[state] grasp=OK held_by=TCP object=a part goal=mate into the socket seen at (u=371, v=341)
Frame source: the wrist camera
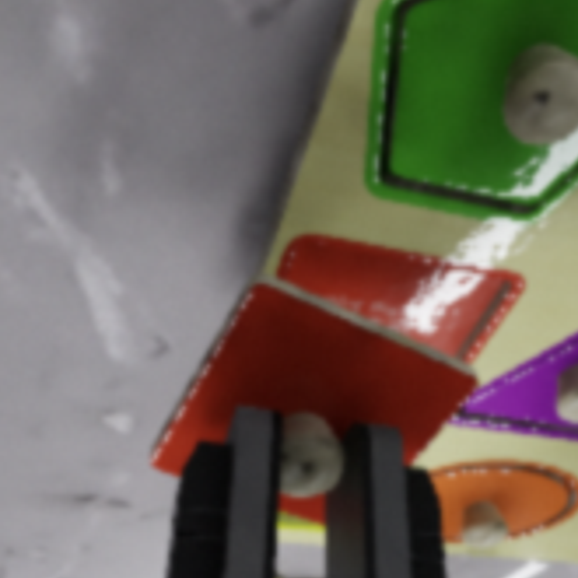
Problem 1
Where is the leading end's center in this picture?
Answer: [308, 412]
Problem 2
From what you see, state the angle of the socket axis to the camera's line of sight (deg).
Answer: 49 degrees
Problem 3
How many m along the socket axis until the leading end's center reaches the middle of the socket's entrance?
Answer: 0.0280 m
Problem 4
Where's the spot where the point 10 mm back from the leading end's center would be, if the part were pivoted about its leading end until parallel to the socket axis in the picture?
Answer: [314, 461]
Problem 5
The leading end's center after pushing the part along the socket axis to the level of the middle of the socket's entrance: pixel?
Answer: [296, 295]
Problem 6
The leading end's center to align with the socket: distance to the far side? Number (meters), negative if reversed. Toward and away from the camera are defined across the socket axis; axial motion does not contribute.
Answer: 0.0162
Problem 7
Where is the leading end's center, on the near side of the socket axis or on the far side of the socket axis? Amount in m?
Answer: Near side, 0.0162 m
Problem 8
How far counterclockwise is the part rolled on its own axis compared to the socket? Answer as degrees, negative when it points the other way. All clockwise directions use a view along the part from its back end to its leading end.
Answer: -13
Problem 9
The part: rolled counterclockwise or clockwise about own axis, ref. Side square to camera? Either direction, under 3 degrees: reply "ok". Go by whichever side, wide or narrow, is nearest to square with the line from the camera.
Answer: Clockwise
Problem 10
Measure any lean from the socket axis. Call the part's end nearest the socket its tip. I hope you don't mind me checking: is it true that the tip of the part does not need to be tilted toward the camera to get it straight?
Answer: No
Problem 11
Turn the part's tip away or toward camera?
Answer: toward
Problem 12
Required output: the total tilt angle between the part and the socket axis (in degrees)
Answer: 13 degrees
